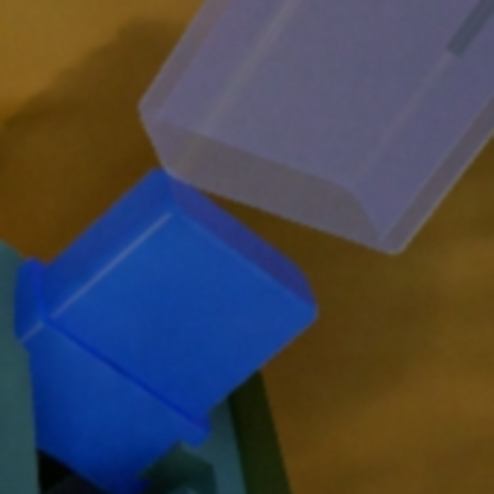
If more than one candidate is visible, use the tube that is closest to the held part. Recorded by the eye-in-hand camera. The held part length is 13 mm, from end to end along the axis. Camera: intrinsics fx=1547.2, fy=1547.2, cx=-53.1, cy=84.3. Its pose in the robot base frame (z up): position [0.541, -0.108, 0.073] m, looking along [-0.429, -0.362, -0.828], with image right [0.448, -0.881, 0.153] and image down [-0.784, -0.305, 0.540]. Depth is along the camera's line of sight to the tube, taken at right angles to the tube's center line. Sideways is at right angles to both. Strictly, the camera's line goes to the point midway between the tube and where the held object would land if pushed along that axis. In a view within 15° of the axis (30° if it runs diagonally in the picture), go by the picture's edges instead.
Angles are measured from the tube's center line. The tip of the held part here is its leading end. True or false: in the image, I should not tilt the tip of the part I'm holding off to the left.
False

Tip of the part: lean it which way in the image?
Left

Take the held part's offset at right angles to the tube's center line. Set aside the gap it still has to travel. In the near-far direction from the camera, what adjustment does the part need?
Move it nearer the camera.

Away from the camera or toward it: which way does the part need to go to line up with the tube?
toward

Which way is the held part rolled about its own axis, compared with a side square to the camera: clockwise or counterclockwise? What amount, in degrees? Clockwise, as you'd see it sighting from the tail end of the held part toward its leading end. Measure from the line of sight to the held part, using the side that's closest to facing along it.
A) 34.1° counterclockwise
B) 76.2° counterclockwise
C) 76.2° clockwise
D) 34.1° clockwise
D

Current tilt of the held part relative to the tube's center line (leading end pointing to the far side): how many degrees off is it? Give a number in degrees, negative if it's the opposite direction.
+7.3

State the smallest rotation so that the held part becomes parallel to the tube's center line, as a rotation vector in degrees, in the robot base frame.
[0, 2, 14]

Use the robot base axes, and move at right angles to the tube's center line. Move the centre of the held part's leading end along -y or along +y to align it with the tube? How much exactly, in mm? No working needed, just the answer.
+y, 4.1 mm

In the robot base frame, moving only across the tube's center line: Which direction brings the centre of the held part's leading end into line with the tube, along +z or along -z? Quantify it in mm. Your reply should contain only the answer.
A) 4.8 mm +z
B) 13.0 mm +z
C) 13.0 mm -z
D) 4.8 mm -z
A

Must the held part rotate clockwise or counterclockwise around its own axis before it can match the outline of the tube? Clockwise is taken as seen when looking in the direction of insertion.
clockwise

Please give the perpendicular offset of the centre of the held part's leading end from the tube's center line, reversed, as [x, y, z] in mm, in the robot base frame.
[0.0, 4.1, 4.8]

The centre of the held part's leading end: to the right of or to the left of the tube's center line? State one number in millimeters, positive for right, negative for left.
+0.5

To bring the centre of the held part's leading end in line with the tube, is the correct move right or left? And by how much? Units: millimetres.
left, 0.5 mm
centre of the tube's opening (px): (267, 181)
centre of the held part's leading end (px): (241, 238)
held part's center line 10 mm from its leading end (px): (78, 382)
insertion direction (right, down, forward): [0.45, -0.78, -0.43]
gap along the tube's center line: 5.4 mm
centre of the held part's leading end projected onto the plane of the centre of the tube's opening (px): (311, 140)
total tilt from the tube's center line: 14.2°
